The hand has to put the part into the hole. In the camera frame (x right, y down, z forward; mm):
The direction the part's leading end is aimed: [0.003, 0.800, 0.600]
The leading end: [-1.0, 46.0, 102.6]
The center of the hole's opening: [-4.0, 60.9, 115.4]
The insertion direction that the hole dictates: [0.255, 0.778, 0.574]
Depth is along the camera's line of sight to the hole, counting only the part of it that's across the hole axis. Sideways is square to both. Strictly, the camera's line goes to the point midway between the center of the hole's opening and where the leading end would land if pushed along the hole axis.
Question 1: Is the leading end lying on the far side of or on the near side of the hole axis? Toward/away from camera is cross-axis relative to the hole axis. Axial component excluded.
Near side
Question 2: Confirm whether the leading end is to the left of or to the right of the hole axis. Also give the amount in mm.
6.2 mm right
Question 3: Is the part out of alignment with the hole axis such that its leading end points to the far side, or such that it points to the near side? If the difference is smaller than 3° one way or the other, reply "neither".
Far side
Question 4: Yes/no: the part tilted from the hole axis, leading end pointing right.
No
